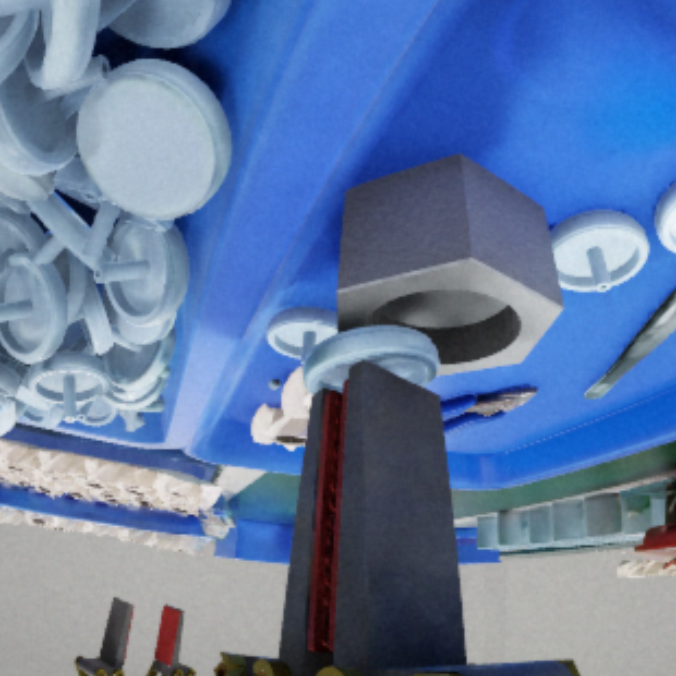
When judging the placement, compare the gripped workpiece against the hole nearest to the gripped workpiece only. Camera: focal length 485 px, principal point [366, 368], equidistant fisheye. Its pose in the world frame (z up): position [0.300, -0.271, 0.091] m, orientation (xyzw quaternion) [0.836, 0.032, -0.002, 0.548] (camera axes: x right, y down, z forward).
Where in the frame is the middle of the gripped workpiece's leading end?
[369, 356]
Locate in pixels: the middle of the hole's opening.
[443, 332]
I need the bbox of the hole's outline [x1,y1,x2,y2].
[365, 289, 521, 364]
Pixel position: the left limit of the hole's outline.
[364, 332]
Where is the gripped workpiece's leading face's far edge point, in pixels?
[372, 379]
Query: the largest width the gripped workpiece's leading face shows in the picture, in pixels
129 px
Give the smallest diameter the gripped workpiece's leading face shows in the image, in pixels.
53 px
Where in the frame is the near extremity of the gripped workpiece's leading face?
[364, 326]
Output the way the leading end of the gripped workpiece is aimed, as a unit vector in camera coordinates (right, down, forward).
[-0.13, -0.91, 0.39]
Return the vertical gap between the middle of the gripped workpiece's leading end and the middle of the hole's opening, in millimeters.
5.4 mm
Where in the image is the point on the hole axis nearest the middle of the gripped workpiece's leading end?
[443, 352]
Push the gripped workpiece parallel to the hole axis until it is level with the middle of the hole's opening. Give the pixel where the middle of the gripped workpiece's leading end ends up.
[369, 336]
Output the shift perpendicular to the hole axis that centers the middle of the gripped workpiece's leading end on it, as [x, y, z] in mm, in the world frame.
[17.3, 4.2, 0.0]
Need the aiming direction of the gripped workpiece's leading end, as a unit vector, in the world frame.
[-0.17, 0.00, -0.99]
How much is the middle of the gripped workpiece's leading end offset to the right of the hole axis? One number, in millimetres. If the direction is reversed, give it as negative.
-17.7
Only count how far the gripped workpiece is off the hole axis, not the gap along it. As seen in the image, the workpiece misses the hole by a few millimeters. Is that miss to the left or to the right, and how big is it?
To the left, 17.7 mm
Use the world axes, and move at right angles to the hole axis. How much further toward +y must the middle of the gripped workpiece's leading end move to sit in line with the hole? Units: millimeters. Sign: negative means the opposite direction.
+4.2
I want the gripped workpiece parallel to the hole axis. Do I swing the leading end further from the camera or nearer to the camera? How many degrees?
further, 1°
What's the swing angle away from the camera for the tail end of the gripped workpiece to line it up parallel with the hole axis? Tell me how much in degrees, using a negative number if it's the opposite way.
-1
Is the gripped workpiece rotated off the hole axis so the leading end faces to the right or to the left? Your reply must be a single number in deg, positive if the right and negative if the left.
-10
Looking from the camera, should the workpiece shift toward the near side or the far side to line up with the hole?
Near side
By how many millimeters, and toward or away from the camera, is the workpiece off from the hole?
2.0 mm away from the camera.
